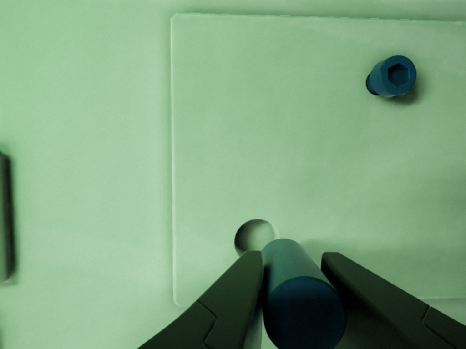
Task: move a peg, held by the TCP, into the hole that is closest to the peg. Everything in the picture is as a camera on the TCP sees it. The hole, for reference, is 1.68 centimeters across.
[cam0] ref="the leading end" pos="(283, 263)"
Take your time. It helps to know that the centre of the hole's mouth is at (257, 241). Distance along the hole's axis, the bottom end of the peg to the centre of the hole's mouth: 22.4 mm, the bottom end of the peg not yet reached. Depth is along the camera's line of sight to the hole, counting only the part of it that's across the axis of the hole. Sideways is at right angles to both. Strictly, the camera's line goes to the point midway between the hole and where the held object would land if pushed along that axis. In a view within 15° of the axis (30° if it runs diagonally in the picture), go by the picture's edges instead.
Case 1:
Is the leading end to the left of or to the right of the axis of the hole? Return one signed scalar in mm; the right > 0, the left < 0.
3.8
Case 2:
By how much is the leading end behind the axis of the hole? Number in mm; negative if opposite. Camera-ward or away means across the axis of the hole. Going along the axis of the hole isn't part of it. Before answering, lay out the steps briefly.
Leading end at (283, 263), hole at (257, 241)
Gap along the axis ≈ 22.4 mm
Pushed straight in, it lands at (270, 244)
Its miss has a component of 9.3 px away from the viewer
Scale that way ≈ 2.61 px/mm
Offset = 9.3 / 2.61 = 3.6 mm
Answer: 3.6
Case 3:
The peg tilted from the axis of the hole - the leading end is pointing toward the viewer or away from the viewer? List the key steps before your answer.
Leading end at (283, 263)
30 mm back along its center line: (294, 291)
If it were straight, that would be at (309, 303)
The difference has a component of 17.4 px toward the viewer
At about 3.92 px/mm, that's 17.4 / 3.92 = 4.4 mm
Its tail end leans asin(4.4 / 30) = 8° that way, so its leading end points away from the viewer
Answer: Away
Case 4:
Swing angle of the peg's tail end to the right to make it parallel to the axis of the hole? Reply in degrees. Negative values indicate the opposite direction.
3
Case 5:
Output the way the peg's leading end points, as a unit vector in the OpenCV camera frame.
[0.04, 0.00, 1.00]
